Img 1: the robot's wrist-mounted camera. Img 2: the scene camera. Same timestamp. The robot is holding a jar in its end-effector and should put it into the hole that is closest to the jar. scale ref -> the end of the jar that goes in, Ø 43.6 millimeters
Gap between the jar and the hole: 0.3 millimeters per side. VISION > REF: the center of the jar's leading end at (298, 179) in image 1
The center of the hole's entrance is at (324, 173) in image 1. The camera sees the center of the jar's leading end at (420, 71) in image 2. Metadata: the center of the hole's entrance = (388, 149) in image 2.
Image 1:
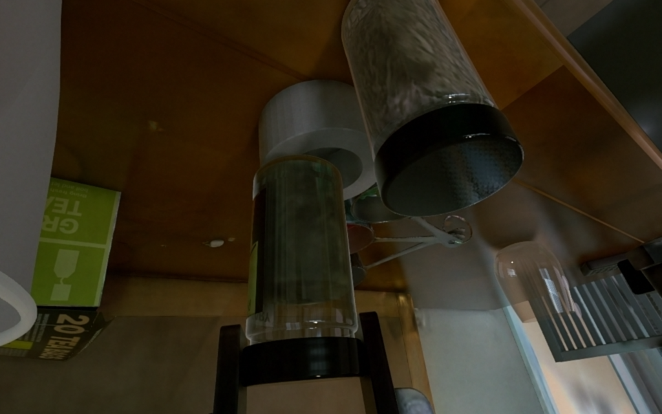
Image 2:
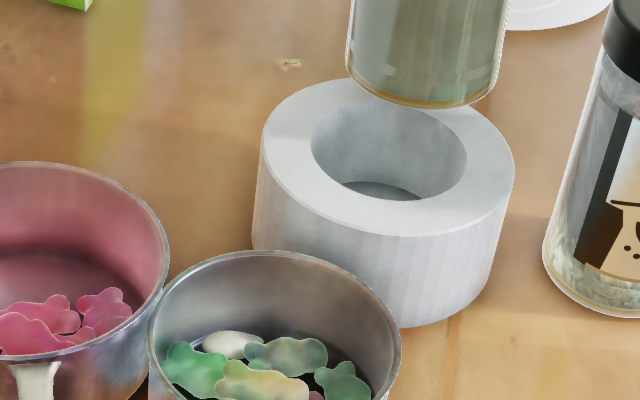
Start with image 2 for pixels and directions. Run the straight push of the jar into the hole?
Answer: Not yet. Tilt the jar's tail end 3° right and 3° toward the camera, pivoting on its leading end. Shift the jar 5 mm left and 21 mm toward the camera. Then guide it straight in.
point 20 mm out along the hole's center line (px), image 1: (329, 203)
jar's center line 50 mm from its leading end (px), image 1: (301, 276)
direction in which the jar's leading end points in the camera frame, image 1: [-0.07, -0.87, 0.49]
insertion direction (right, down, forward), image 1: [-0.14, -0.86, 0.49]
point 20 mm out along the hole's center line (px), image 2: (399, 91)
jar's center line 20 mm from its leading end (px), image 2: (429, 9)
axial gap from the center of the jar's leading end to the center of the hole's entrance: 14 mm
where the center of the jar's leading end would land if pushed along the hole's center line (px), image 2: (413, 109)
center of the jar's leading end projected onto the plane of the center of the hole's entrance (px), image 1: (296, 158)
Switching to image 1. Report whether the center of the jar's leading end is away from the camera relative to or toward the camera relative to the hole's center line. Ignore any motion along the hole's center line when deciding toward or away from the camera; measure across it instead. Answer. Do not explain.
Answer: toward
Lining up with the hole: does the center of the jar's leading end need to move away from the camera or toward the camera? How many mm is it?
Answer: away, 16 mm
